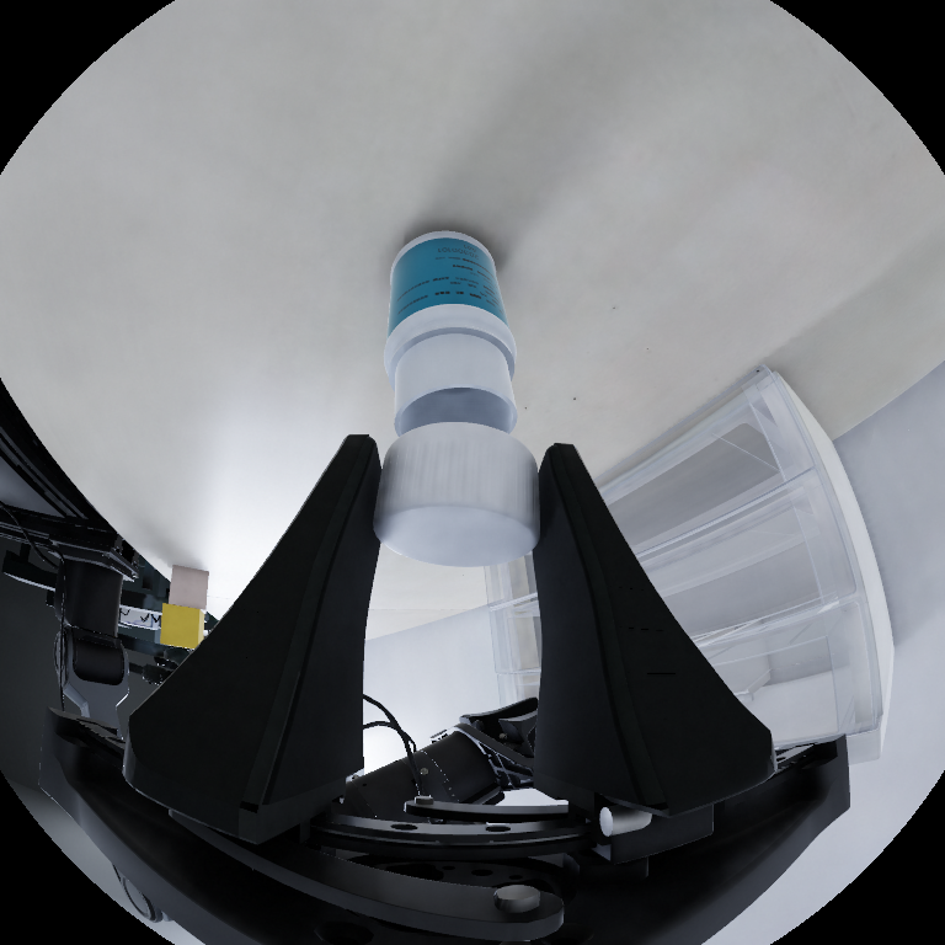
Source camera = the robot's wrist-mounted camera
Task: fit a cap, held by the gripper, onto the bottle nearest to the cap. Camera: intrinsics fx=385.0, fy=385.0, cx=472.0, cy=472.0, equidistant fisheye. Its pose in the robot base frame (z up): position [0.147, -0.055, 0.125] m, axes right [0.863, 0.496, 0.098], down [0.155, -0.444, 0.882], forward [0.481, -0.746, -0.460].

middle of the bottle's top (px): [456, 424]
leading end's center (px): [460, 470]
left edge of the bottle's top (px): [394, 430]
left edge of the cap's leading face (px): [386, 468]
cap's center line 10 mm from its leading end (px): [457, 508]
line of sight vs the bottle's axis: 55°
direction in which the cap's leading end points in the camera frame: [0.04, -0.84, 0.54]
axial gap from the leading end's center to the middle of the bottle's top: 12.8 mm
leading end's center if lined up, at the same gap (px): [460, 469]
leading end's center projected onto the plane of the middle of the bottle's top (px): [456, 425]

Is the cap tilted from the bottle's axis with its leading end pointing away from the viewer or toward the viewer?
away

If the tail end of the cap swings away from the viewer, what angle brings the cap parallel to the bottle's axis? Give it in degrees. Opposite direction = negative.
5

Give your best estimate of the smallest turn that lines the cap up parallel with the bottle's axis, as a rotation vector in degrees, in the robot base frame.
[0, 9, 0]

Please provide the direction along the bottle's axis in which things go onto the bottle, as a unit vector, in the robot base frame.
[0.00, 0.00, -1.00]

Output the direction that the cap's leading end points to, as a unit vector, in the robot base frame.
[0.16, 0.00, -0.99]

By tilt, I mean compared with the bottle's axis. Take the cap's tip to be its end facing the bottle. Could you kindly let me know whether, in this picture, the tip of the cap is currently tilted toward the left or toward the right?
The tip is tilted toward the right.
